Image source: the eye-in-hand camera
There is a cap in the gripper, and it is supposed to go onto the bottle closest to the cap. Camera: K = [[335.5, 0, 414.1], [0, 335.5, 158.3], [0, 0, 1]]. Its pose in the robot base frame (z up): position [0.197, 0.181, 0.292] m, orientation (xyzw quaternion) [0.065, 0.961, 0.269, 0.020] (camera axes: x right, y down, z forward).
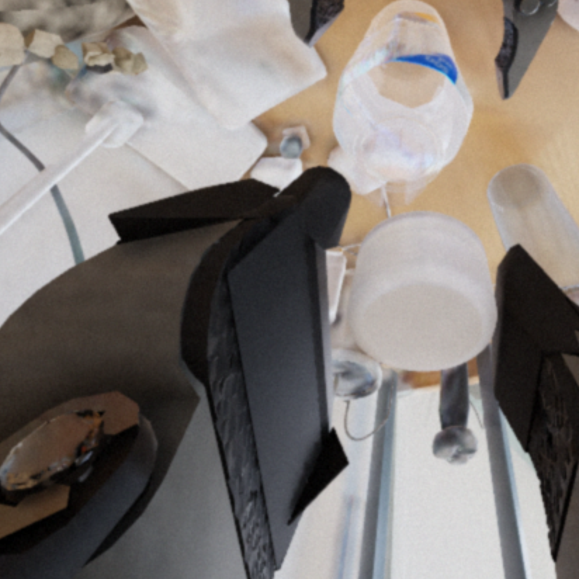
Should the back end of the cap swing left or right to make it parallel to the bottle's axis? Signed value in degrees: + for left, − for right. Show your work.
Leading end at (421, 262)
10 mm back along its center line: (421, 297)
If it were straight, that would be at (422, 299)
The difference has a component of 0.9 px left
At about 4.79 px/mm, that's 0.9 / 4.79 = 0.2 mm
Its back end leans asin(0.2 / 10) = 1° that way, so its leading end points right
Final answer: -1
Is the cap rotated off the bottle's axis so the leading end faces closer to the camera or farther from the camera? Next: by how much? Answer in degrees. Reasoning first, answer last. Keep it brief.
Leading end at (421, 262)
10 mm back along its center line: (421, 297)
If it were straight, that would be at (422, 299)
The difference has a component of 2.7 px closer to the camera
At about 3.07 px/mm, that's 2.7 / 3.07 = 0.9 mm
Its back end leans asin(0.9 / 10) = 5° that way, so its leading end points farther from the camera
Final answer: 5° farther
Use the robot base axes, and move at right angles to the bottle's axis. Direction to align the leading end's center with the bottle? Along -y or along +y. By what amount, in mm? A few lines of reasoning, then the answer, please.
Move right ≈ -9.7 mm, along [-0.98, 0.19, 0.00]
Move farther from the camera ≈ 0.7 mm, along [0.19, 0.98, 0.00]
y: -9.7 × 0.19 + 0.7 × 0.98 = -1.2 mm
Final answer: 1.2 mm -y
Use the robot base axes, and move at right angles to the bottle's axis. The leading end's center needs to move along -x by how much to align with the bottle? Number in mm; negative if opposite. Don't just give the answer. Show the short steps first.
Move right ≈ -9.7 mm, along [-0.98, 0.19, 0.00]
Move farther from the camera ≈ 0.7 mm, along [0.19, 0.98, 0.00]
x: -9.7 × -0.98 + 0.7 × 0.19 = 9.6 mm
Final answer: -9.6
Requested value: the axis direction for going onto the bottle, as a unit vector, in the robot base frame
[0.00, 0.00, -1.00]
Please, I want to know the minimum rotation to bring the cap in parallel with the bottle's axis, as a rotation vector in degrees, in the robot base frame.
[-5, 0, 0]
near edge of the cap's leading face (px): (426, 209)
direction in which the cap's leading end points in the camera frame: [0.02, -0.44, 0.90]
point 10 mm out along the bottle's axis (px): (387, 198)
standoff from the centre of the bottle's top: 34.5 mm
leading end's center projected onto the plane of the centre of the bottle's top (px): (420, 178)
